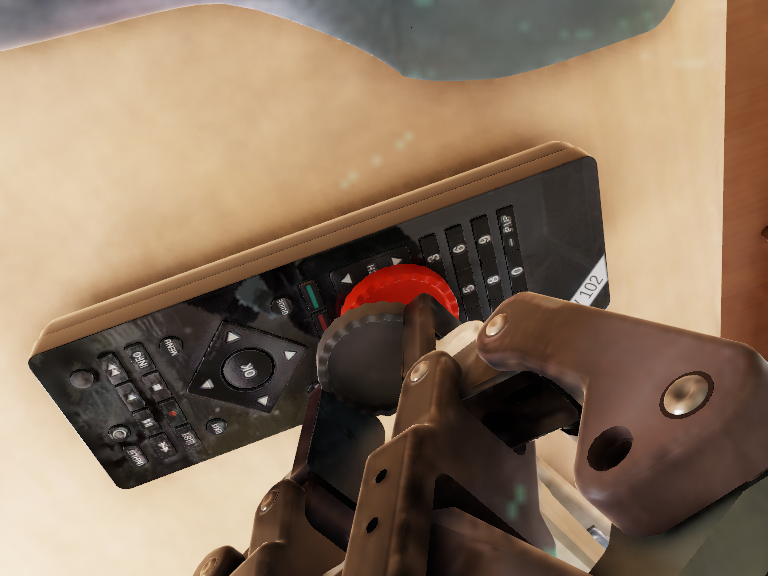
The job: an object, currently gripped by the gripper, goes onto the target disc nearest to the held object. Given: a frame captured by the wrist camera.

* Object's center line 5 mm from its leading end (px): [382, 365]
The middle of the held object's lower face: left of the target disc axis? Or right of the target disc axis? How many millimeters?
Left, 8.5 mm
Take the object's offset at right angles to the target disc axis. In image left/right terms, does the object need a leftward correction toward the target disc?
No
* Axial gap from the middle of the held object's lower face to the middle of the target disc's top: 11.4 mm
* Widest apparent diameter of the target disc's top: 120 px
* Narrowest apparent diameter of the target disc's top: 95 px
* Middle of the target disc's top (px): [402, 326]
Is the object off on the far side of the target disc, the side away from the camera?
No
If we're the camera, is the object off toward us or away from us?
toward us
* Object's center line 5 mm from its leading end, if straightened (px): [384, 364]
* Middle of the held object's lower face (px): [380, 353]
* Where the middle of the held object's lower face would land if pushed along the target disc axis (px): [370, 329]
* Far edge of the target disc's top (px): [420, 368]
